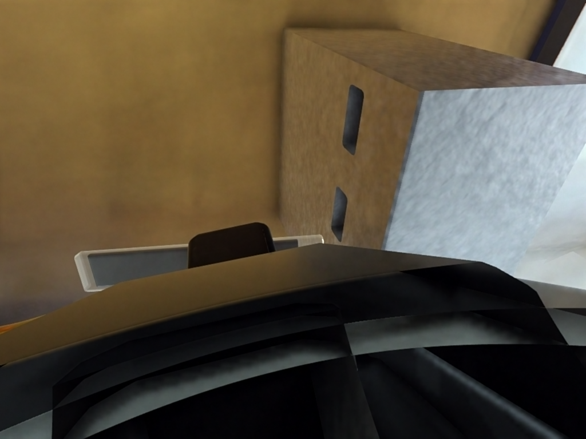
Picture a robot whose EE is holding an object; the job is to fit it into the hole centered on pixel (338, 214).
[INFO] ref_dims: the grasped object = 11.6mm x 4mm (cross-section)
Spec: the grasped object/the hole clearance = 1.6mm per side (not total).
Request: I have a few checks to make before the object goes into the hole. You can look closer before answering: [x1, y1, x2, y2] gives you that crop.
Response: [240, 170, 440, 370]
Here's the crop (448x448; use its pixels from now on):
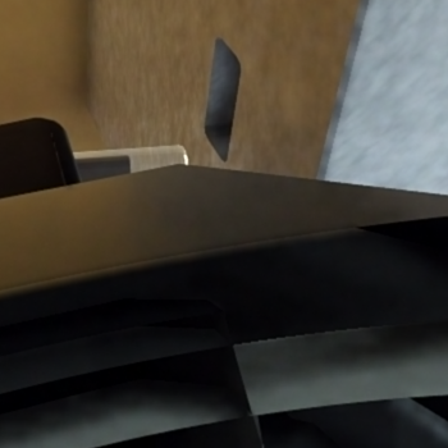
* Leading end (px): (187, 190)
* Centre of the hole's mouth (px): (221, 100)
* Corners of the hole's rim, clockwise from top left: (216, 32), (242, 63), (226, 166), (203, 132)
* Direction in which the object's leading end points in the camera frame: [1.00, -0.07, -0.01]
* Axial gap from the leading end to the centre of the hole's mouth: 4.0 mm
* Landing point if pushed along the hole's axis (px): (216, 185)
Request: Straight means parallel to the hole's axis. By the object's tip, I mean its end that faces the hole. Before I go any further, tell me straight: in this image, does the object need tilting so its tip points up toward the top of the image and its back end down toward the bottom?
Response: Yes
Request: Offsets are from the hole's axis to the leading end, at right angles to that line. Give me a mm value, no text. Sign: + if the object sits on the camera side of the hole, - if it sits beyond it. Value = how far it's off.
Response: -6.1
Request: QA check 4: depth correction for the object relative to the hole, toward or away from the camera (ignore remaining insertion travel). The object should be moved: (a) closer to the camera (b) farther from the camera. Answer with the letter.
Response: a
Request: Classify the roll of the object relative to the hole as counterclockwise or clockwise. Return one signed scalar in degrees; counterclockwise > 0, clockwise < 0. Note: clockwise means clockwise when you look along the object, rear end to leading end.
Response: 16
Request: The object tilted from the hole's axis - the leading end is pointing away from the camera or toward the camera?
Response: Toward
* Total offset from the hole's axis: 12.0 mm
